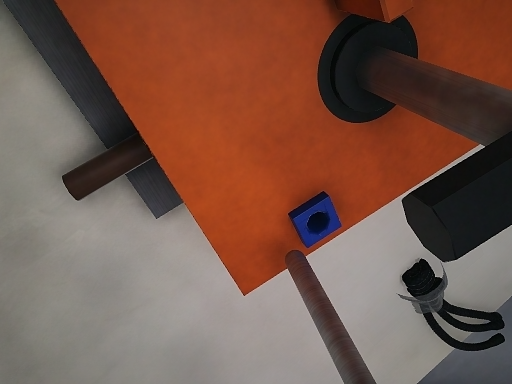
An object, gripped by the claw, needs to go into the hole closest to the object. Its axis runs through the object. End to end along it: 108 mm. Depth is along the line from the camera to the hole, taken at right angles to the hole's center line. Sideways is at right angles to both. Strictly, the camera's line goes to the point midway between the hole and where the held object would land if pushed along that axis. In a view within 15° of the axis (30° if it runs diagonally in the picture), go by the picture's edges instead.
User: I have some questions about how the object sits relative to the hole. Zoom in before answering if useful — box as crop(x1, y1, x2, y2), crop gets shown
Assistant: crop(210, 180, 360, 330)
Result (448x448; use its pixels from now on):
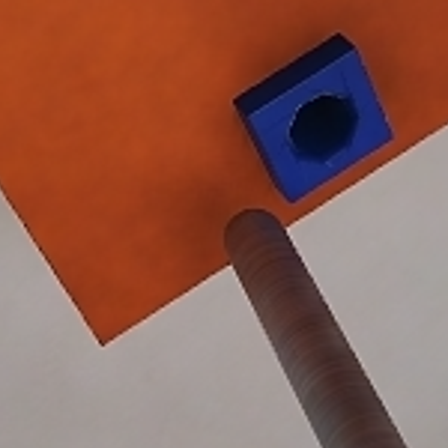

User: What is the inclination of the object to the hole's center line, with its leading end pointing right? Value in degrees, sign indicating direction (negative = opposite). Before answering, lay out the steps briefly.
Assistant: Leading end at (245, 222)
30 mm back along its center line: (326, 375)
If it were straight, that would be at (359, 363)
The difference has a component of 32.8 px left
At about 8.95 px/mm, that's 32.8 / 8.95 = 3.7 mm
Its rear end leans asin(3.7 / 30) = 7° that way, so its leading end points right
Answer: 7
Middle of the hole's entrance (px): (323, 128)
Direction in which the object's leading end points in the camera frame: [-0.24, -0.47, 0.85]
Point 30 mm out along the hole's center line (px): (445, 252)
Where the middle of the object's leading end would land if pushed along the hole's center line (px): (227, 199)
